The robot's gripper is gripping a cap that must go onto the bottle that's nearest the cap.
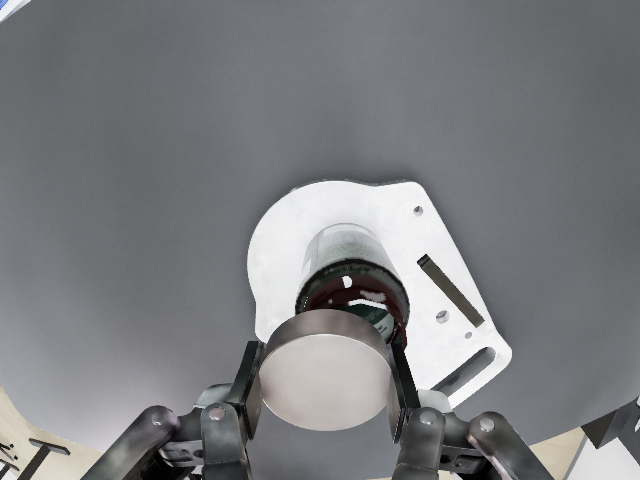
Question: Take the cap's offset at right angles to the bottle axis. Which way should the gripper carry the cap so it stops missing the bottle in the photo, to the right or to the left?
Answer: It should carry it to the right.

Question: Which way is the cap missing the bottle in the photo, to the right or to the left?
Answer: It's missing it to the left.
